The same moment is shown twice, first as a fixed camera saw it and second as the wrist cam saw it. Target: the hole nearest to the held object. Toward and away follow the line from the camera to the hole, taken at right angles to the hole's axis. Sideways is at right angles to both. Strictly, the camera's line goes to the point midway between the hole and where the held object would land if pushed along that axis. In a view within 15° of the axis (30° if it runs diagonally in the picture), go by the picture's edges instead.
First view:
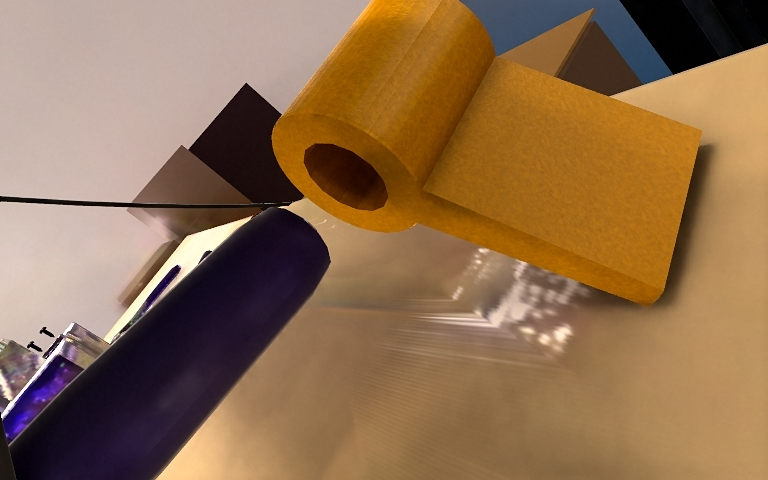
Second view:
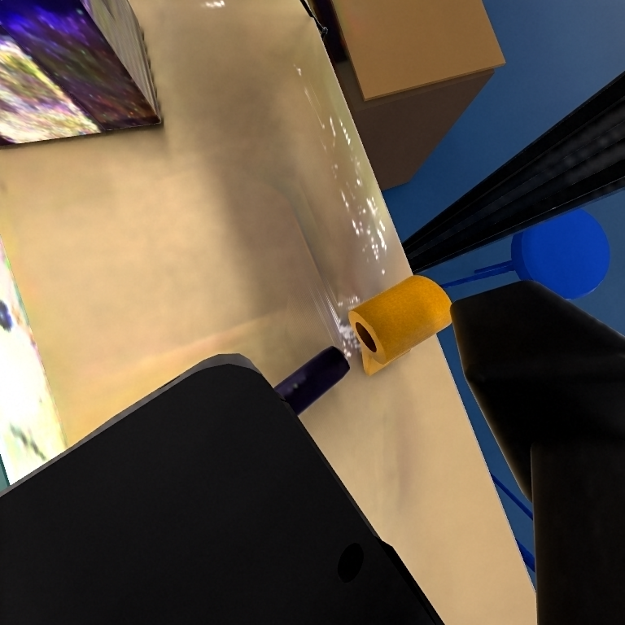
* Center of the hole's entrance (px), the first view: (345, 178)
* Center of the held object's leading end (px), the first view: (301, 234)
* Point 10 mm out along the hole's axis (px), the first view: (326, 207)
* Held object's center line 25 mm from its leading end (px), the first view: (229, 311)
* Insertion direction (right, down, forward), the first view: [0.43, -0.77, 0.46]
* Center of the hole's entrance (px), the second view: (365, 337)
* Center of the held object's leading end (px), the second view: (342, 355)
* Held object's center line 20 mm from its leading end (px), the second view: (319, 373)
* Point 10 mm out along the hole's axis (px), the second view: (353, 344)
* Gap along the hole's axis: 20.9 mm
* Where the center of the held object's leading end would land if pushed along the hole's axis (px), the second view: (368, 340)
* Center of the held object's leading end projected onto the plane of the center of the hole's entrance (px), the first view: (343, 170)
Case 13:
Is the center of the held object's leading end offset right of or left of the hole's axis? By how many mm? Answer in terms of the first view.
1.6 mm left
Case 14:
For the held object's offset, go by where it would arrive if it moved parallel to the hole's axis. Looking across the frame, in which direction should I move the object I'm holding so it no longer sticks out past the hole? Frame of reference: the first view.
To the right.
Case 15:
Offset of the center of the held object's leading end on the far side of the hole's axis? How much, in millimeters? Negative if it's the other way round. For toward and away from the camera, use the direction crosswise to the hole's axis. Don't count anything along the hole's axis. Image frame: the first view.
-3.1
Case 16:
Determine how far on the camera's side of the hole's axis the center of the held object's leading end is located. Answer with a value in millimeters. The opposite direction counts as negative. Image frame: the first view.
3.1
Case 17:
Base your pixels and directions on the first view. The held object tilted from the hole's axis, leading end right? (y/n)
Yes
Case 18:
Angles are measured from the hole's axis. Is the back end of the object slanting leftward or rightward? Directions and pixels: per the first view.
It slants leftward.
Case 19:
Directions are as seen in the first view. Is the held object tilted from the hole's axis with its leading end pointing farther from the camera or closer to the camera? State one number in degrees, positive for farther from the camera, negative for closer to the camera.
7
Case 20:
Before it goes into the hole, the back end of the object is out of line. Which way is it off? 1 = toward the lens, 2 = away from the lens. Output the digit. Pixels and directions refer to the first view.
1
